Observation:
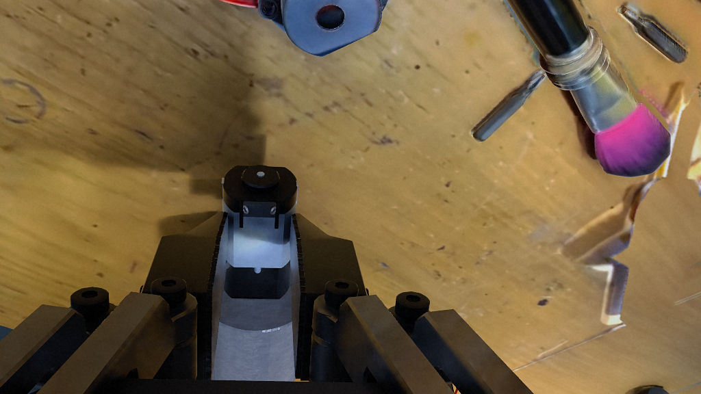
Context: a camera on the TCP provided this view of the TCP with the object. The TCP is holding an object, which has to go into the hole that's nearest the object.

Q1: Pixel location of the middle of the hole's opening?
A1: (256, 276)

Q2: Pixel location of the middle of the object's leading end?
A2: (257, 271)

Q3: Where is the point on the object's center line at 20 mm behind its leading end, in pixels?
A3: (259, 220)

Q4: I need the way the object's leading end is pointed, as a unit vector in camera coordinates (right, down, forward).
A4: [-0.11, 0.78, 0.62]

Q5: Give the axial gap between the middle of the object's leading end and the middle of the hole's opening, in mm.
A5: 2 mm

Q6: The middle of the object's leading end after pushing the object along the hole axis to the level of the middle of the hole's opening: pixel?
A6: (257, 276)

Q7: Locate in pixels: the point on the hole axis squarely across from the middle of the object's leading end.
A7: (256, 272)

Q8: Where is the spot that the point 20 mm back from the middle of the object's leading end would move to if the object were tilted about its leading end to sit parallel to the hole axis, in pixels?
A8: (259, 227)

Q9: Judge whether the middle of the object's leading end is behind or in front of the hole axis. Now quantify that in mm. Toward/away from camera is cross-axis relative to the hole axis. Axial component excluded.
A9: 0 mm

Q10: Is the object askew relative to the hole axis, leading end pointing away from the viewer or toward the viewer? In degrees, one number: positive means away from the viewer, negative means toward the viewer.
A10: -8.2

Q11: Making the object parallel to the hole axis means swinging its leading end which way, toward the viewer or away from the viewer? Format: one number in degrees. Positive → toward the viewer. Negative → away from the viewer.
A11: -8.2
